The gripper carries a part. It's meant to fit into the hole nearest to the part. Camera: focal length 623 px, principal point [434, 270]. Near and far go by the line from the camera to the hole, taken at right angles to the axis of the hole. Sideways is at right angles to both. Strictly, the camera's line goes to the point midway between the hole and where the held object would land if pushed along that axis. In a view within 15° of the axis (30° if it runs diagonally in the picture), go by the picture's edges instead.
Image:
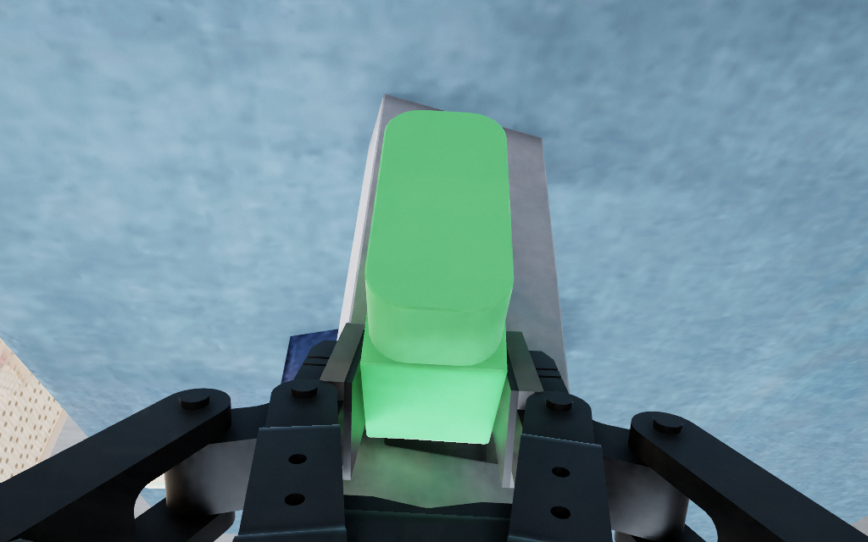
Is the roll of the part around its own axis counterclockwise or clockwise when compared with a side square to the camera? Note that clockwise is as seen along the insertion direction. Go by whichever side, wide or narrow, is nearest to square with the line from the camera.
Counterclockwise
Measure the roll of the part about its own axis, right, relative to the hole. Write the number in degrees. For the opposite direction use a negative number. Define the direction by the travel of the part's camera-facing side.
0
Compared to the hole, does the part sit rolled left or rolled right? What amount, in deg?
0°
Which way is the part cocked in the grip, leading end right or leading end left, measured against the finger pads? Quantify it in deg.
Left, 1°
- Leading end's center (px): [433, 337]
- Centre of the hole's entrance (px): [447, 350]
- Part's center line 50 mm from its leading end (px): [443, 214]
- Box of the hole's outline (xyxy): [383, 255, 502, 464]
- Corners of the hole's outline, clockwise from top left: [402, 255], [496, 277], [502, 464], [383, 445]
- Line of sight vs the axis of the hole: 36°
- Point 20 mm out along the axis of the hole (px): [470, 313]
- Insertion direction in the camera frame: [-0.29, 0.60, 0.75]
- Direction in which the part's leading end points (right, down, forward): [-0.05, 0.63, 0.77]
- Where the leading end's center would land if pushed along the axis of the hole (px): [428, 346]
